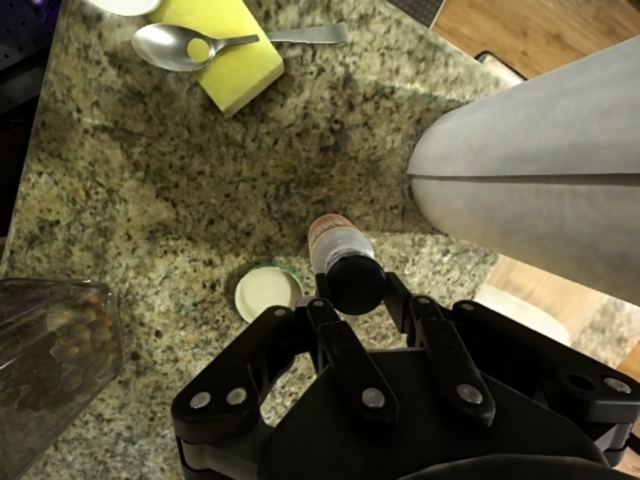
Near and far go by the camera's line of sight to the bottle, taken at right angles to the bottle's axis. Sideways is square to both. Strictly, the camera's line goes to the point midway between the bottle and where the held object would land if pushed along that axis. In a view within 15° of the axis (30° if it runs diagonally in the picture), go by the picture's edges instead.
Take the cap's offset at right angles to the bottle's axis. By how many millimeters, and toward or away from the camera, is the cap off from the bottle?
5.4 mm away from the camera.
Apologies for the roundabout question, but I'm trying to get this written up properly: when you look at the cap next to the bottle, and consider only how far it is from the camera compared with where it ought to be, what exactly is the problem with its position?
It's too far from the camera
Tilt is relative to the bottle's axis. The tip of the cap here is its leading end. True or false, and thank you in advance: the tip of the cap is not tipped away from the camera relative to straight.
False
